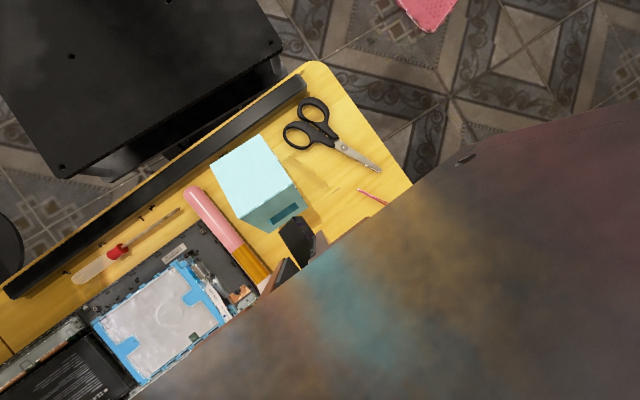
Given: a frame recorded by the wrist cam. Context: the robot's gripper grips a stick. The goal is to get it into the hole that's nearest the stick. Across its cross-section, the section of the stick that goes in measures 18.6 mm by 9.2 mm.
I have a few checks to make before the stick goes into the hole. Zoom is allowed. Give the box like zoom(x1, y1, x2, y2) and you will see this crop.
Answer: zoom(220, 180, 320, 280)
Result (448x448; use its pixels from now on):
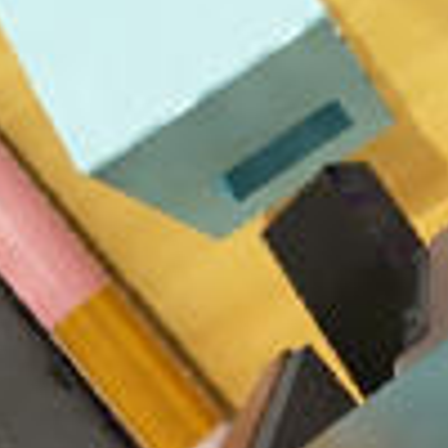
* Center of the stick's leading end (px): (310, 194)
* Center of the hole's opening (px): (284, 152)
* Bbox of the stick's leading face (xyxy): [256, 155, 363, 234]
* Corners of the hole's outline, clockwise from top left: (207, 184), (334, 98), (355, 124), (238, 203)
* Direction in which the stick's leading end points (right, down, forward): [-0.56, -0.76, 0.34]
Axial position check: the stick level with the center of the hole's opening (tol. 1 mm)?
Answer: No
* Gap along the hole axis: 10.5 mm
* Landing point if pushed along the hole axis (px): (276, 140)
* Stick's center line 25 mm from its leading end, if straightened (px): (397, 334)
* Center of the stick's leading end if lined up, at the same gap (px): (317, 205)
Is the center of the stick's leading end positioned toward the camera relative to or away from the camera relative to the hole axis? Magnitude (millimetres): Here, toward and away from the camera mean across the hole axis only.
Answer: Toward, 6.1 mm
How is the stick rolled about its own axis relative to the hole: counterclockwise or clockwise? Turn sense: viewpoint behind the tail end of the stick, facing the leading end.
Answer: Counterclockwise
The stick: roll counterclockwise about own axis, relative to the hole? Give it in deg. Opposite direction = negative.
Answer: +30.5
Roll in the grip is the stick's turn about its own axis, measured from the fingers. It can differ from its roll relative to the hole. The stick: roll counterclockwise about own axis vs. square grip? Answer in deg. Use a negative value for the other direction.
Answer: +23.8
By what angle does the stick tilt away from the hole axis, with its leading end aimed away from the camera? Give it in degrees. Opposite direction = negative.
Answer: 0.0
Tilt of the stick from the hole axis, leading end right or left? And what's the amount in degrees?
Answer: Left, 0.9°
